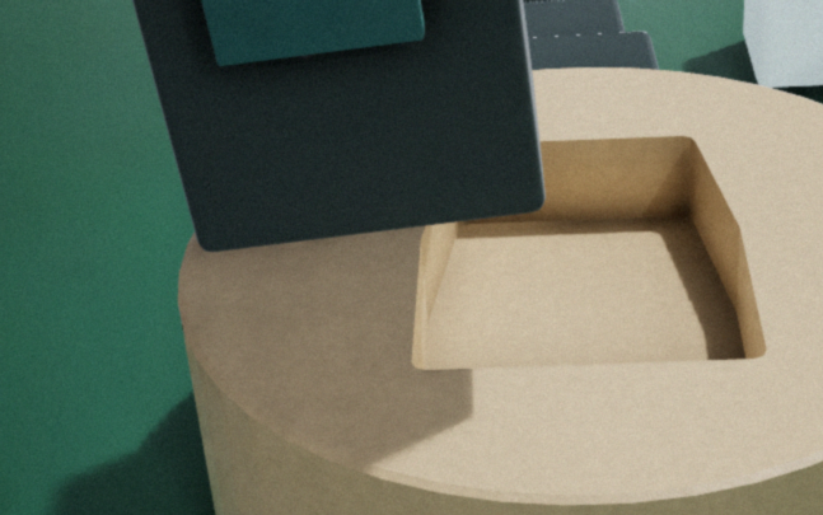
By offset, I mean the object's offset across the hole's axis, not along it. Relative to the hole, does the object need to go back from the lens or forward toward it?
Back from the lens, 4.3 mm.
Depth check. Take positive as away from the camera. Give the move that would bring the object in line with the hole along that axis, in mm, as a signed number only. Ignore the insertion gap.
+4.3
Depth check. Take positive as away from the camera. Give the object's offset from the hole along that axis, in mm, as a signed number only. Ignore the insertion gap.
-4.3
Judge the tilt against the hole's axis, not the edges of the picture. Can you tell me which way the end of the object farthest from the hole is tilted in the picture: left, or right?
Left
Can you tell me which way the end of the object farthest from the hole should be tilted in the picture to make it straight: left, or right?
Right
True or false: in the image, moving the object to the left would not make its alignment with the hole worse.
False
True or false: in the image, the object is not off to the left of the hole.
False
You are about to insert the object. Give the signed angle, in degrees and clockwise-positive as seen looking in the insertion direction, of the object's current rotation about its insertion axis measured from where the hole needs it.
-2°
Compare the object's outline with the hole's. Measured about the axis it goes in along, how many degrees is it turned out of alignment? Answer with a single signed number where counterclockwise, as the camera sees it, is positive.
+2 degrees
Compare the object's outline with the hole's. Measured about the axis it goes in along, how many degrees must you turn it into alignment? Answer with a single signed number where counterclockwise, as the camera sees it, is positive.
-2 degrees
